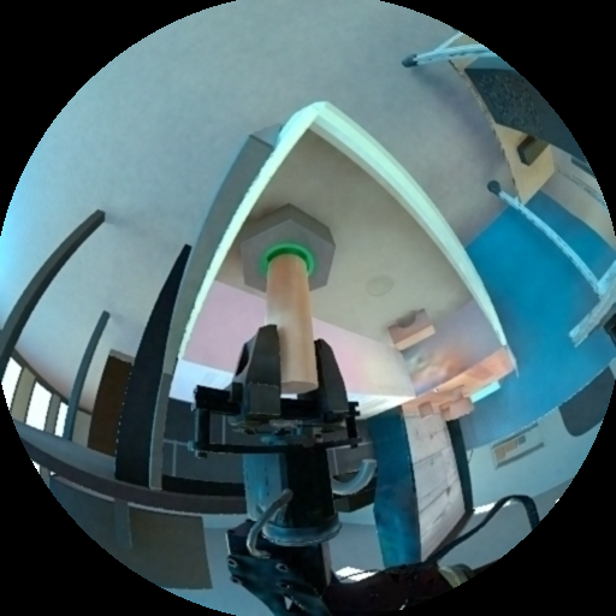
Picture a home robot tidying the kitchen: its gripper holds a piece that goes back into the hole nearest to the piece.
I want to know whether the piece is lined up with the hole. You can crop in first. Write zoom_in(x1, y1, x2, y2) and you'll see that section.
zoom_in(160, 160, 390, 390)
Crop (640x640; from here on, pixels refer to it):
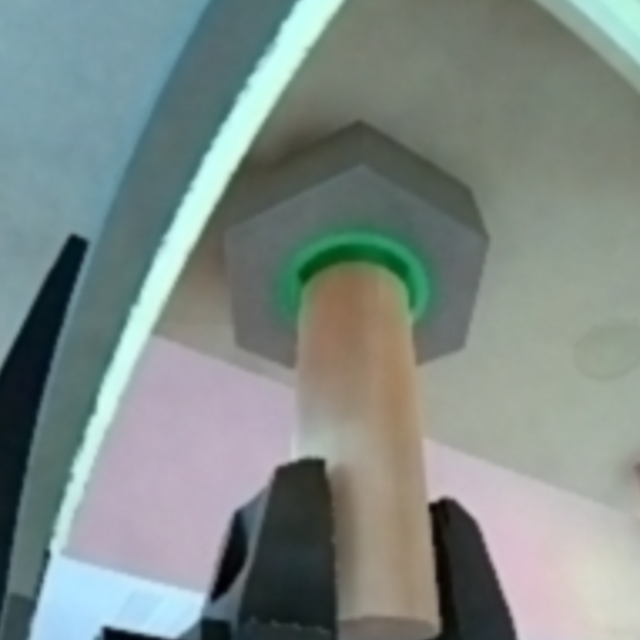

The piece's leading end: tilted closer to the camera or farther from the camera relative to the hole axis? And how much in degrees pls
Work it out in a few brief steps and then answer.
If it were straight, the piece would be seen about 39° from end-on
It's seen about 45° from end-on
Its back end leans 45 - 39 = 6° farther from the camera, so its leading end points closer to the camera
So: 6 deg closer

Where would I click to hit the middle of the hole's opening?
(354, 295)

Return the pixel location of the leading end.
(354, 302)

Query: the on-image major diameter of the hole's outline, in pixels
126

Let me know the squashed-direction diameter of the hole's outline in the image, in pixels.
99

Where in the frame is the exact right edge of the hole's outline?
(417, 292)

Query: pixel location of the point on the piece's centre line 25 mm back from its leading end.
(355, 374)

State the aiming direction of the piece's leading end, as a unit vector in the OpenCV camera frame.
[-0.07, -0.82, 0.57]

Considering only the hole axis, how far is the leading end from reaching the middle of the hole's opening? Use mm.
3.4 mm

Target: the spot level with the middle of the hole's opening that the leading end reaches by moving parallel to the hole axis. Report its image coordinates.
(354, 294)
